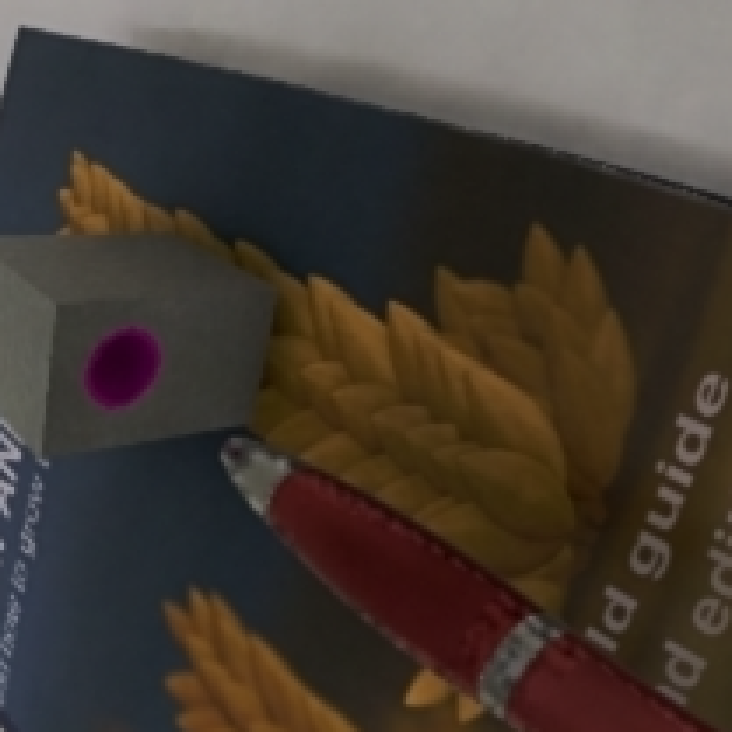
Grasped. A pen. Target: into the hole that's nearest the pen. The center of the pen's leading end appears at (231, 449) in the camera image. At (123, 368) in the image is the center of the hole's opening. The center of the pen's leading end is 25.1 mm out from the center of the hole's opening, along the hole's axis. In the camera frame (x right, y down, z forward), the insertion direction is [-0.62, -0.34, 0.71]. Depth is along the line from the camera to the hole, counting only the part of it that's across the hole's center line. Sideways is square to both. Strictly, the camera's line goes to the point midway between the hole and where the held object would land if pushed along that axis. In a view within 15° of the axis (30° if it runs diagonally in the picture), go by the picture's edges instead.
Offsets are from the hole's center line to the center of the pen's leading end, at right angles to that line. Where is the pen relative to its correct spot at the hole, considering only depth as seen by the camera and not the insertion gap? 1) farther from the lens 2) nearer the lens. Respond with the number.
1
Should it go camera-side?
Yes.
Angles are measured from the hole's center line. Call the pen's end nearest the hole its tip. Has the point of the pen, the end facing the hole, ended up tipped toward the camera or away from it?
Away from it
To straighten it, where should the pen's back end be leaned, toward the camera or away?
It should be leaned away from the camera.
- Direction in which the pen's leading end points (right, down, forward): [-0.58, -0.31, 0.75]
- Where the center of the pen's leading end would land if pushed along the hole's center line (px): (138, 378)
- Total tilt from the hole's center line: 3.6°
